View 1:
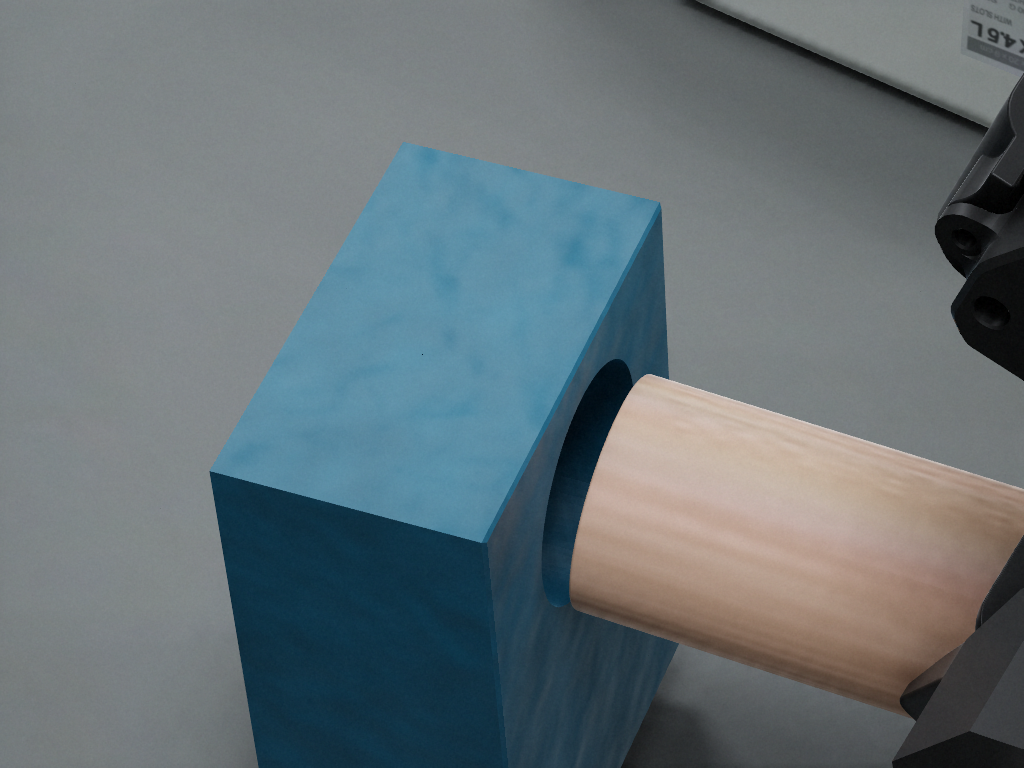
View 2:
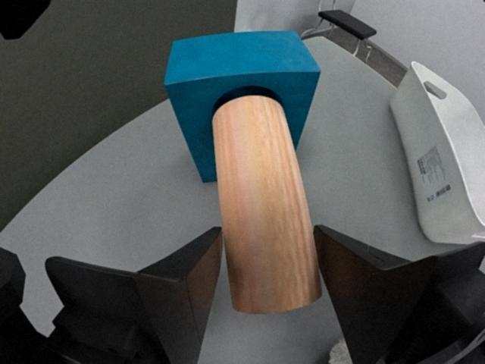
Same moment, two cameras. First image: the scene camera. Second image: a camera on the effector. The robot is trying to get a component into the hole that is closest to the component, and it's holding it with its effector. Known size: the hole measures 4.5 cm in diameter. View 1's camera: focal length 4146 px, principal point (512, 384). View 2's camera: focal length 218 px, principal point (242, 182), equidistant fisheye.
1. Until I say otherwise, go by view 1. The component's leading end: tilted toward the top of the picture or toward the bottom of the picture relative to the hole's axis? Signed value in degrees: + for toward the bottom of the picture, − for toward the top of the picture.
-3

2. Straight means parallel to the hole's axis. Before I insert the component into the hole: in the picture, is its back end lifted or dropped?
Dropped
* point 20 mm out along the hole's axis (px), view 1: (695, 510)

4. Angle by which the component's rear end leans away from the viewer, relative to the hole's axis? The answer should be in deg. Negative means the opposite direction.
4

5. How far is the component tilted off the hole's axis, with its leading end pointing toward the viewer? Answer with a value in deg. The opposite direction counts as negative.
4
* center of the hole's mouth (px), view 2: (248, 113)
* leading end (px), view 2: (248, 119)

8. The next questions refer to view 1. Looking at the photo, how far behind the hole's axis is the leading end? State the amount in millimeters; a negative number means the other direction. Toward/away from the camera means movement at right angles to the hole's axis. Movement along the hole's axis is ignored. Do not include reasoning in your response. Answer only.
0
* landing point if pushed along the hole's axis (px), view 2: (247, 114)
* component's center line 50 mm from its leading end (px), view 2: (262, 199)
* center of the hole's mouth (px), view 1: (588, 483)
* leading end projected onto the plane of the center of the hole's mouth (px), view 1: (588, 485)
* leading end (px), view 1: (612, 491)
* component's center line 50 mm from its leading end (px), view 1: (882, 577)
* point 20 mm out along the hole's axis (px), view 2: (252, 139)

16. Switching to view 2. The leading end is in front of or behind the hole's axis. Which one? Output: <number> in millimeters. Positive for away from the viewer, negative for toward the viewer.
0
